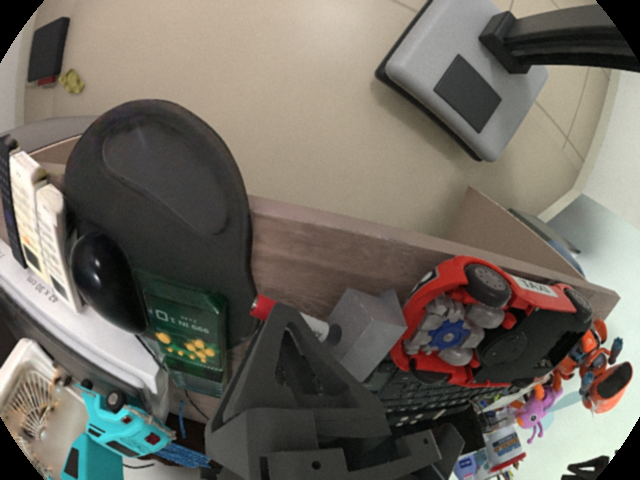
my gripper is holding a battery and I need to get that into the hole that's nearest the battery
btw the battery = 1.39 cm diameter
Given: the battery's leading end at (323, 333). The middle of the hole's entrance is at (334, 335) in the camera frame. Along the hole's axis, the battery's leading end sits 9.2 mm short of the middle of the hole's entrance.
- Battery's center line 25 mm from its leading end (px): (289, 319)
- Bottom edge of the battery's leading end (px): (319, 342)
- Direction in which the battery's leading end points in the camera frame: [0.83, 0.47, 0.30]
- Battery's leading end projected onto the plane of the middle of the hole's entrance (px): (334, 335)
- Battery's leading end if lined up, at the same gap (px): (323, 332)

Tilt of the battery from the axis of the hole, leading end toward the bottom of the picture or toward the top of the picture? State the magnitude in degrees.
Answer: 8° down

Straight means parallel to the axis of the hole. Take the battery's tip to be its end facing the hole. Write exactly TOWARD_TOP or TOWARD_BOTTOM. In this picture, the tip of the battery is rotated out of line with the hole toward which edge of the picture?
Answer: TOWARD_BOTTOM

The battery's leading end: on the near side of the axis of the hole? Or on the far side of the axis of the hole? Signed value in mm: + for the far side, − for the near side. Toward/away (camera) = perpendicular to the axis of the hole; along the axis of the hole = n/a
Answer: -0.3

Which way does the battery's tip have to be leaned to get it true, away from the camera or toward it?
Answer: Away

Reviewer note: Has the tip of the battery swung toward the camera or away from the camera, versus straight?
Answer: The tip has swung 7° toward the camera.
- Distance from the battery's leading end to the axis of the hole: 0.3 mm
